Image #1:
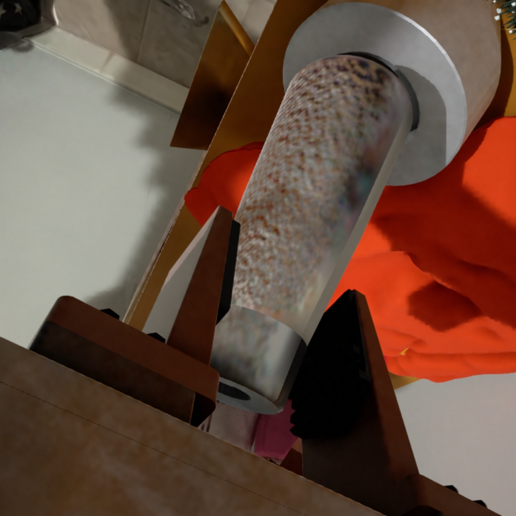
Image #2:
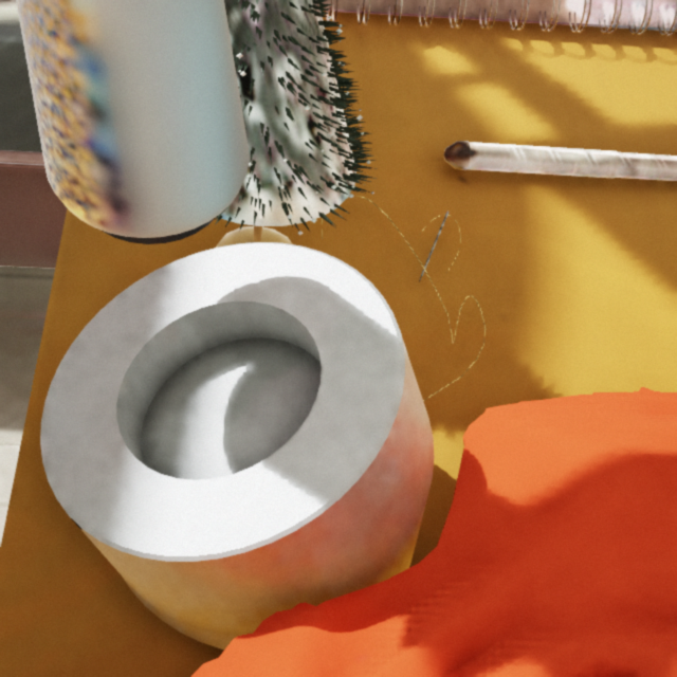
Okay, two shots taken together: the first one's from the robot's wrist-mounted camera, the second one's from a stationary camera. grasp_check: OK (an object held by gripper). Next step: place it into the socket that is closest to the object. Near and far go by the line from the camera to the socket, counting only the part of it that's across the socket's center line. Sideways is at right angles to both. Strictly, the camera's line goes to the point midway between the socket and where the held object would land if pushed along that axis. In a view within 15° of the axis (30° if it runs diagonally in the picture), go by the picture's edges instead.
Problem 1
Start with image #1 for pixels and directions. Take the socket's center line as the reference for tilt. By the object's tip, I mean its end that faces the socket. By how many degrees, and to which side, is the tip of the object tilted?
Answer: 14° to the left

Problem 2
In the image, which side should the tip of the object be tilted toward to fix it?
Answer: Right

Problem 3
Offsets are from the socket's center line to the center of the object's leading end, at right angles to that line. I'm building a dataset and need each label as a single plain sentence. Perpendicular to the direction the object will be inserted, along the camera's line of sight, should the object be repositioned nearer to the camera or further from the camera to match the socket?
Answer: It should be repositioned further from the camera.

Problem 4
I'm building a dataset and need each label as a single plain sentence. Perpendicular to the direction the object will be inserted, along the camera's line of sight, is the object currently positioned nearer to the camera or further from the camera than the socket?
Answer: It is positioned nearer to the camera.
